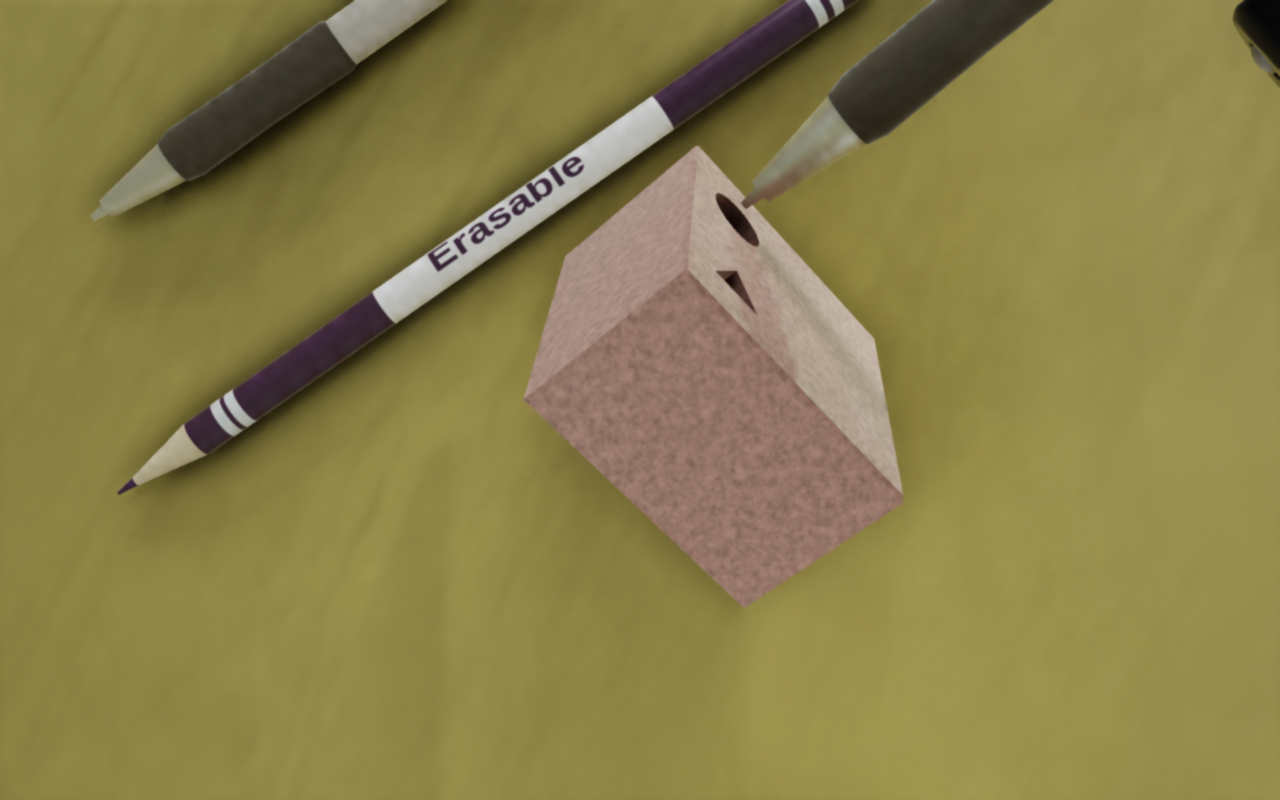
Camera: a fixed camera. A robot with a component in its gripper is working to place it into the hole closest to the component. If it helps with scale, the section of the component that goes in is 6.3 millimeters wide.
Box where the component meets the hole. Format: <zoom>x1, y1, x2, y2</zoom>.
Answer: <zoom>640, 0, 940, 300</zoom>
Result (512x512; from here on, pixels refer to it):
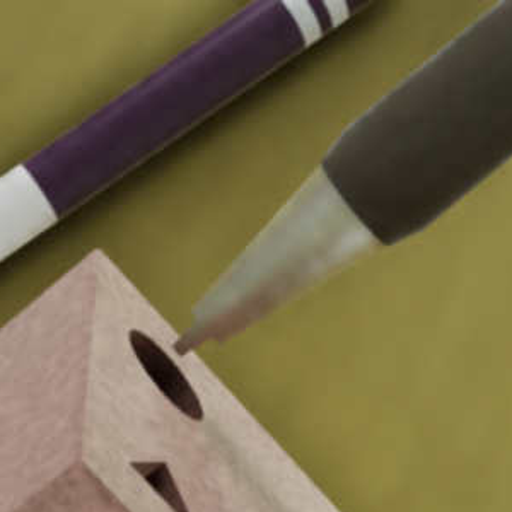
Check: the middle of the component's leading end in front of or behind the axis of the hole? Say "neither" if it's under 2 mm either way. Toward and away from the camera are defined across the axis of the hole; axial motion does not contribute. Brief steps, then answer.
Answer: Leading end at (177,350), hole at (166,375)
Gap along the axis ≈ 1.6 mm
Pushed straight in, it lands at (162,362)
Its miss has a component of 4.6 px away from the viewer
Scale that way ≈ 2.98 px/mm
Offset = 4.6 / 2.98 = 1.5 mm
So: neither
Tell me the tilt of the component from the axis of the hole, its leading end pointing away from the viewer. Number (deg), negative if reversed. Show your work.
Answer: If it were straight, the component would be seen about 76° from end-on
It's seen about 77° from end-on
Its back end leans 77 - 76 = 1° away from the viewer, so its leading end points toward the viewer
So: -1
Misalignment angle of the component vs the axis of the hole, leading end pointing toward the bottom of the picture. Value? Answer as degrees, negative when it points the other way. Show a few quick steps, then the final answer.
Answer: Leading end at (177,350)
20 mm back along its center line: (368,191)
If it were straight, that would be at (370,194)
The difference has a component of 4.1 px toward the top of the picture
At about 12.68 px/mm, that's 4.1 / 12.68 = 0.3 mm
Its back end leans asin(0.3 / 20) = 1° that way, so its leading end points toward the bottom of the picture
So: 1
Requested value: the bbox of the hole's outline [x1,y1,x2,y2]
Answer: [129, 329, 203, 420]
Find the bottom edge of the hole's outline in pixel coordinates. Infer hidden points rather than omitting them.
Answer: (202,420)
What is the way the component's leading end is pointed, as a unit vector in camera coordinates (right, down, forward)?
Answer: [-0.73, 0.58, 0.37]
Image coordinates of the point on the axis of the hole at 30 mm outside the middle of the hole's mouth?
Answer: (463,135)
